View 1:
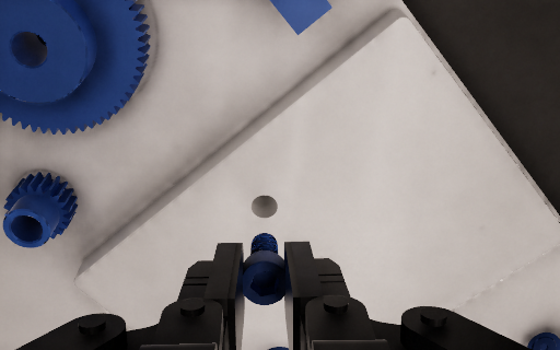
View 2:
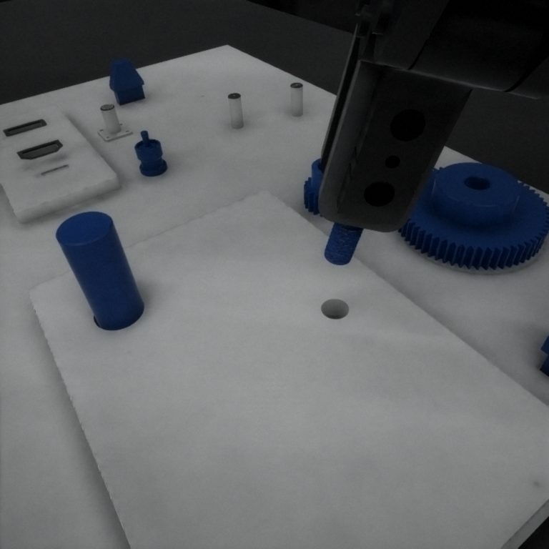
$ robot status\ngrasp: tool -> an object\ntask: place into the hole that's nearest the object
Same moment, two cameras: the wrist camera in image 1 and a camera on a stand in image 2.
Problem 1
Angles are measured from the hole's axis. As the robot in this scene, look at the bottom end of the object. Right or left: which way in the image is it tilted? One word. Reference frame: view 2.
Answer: left
